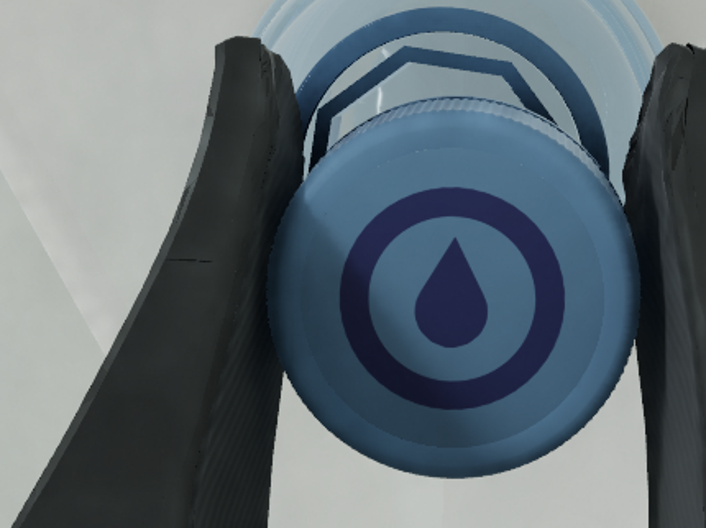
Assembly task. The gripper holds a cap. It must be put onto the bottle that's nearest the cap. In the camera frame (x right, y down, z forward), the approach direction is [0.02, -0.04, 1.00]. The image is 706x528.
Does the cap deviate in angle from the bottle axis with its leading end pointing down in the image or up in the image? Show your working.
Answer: Leading end at [458, 270]
10 mm back along its center line: [453, 291]
If it were straight, that would be at [455, 285]
The difference has a component of 5.6 px down in the image
At about 12.05 px/mm, that's 5.6 / 12.05 = 0.5 mm
Its tail end leans asin(0.5 / 10) = 3° that way, so its leading end points up in the image
Final answer: Up
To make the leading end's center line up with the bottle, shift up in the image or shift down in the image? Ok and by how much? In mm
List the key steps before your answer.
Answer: Leading end at [458, 270], bottle at [437, 182]
Gap along the axis ≈ 3.3 mm
Pushed straight on, it lands at [458, 265]
Its miss has a component of 83.7 px down in the image
Scale that way ≈ 10.95 px/mm
Offset = 83.7 / 10.95 = 7.6 mm
Final answer: Up, 7.6 mm
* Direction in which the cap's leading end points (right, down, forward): [0.04, -0.09, 1.00]
